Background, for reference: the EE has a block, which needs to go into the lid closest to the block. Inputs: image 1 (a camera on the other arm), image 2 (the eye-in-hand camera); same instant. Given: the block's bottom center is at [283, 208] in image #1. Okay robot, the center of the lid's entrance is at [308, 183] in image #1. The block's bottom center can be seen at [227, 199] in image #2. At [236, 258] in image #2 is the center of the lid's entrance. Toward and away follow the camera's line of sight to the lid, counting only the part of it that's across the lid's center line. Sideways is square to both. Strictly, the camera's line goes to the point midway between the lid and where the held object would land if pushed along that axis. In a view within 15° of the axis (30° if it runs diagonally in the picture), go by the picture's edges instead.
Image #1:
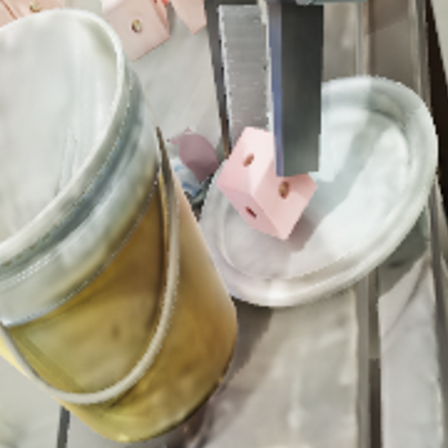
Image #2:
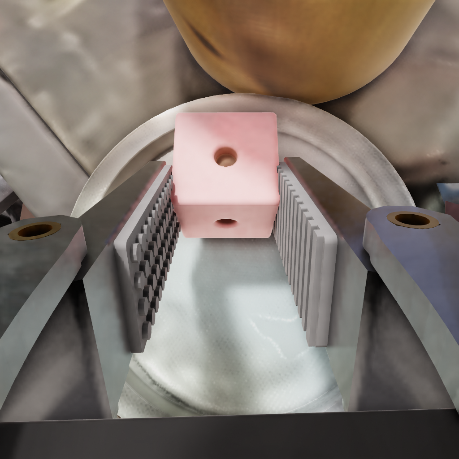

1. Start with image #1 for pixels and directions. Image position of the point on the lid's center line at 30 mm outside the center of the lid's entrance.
[283, 125]
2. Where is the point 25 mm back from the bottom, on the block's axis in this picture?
[254, 167]
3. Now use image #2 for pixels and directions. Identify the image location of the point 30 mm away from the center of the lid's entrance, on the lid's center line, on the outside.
[228, 244]
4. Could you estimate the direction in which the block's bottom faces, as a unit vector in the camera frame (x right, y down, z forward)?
[0.01, 0.34, 0.94]
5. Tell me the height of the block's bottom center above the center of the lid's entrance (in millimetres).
5 mm
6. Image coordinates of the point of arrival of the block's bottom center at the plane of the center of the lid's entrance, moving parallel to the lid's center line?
[228, 203]
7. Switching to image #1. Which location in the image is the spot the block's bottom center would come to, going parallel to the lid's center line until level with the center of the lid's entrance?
[288, 217]
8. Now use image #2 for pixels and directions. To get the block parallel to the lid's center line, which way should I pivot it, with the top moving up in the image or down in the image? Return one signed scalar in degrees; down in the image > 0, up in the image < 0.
8
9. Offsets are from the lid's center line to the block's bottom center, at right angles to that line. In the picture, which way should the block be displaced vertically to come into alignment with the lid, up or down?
Down
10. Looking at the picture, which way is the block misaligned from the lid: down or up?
Up
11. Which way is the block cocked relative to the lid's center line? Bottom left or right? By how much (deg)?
Left, 5°
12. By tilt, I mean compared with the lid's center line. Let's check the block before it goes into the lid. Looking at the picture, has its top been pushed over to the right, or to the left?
Right
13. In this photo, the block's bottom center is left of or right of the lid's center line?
Left
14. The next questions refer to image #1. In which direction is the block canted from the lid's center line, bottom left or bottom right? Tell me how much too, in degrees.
Right, 9°
